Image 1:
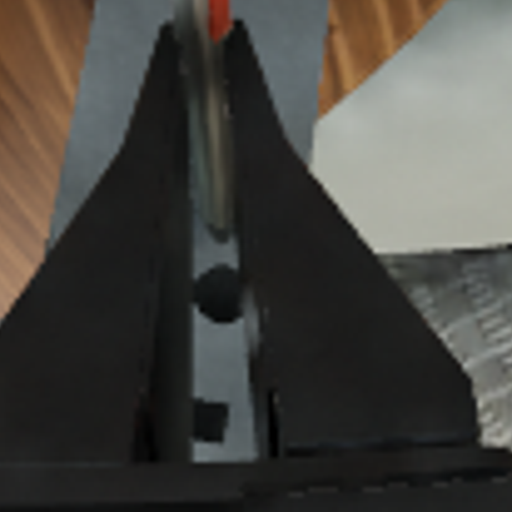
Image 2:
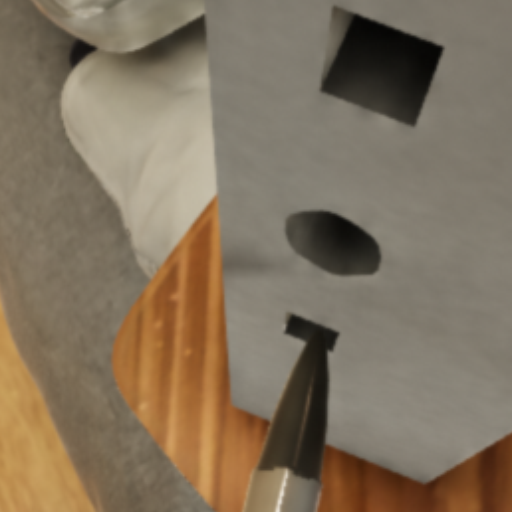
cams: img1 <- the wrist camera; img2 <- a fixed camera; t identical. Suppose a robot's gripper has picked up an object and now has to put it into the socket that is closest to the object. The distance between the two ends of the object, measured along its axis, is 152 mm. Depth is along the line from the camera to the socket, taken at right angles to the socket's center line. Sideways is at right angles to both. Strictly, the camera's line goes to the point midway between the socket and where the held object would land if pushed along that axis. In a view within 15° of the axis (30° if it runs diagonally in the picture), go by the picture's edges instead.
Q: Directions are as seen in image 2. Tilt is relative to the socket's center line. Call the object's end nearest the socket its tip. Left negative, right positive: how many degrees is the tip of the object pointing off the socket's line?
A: -10°

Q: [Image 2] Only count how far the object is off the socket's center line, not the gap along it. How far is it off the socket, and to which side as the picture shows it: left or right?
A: 2.6 mm to the right

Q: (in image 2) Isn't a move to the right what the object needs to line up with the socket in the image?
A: No

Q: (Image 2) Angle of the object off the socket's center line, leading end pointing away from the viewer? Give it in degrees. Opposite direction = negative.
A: 3

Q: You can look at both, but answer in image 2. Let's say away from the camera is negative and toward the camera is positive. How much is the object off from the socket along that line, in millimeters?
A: -8.2 mm

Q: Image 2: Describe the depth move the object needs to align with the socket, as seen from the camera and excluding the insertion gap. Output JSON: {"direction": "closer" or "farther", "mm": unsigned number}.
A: {"direction": "closer", "mm": 8.2}
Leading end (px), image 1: (223, 241)
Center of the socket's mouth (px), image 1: (223, 294)
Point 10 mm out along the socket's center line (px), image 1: (230, 276)
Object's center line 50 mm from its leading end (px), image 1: (212, 134)
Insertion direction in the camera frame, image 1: [-0.16, 0.57, 0.80]
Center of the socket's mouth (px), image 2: (332, 245)
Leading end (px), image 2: (319, 333)
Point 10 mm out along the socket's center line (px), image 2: (298, 324)
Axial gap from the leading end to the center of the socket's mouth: 6.7 mm
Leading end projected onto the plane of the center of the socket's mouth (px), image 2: (339, 285)
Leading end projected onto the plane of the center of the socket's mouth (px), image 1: (218, 253)

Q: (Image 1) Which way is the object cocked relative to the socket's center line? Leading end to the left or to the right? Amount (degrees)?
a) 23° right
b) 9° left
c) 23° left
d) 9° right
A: d

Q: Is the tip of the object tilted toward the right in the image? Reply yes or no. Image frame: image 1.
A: yes

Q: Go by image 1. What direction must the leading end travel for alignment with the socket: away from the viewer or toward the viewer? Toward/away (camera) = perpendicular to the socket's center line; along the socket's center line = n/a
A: Toward

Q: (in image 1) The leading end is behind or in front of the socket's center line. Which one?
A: Behind
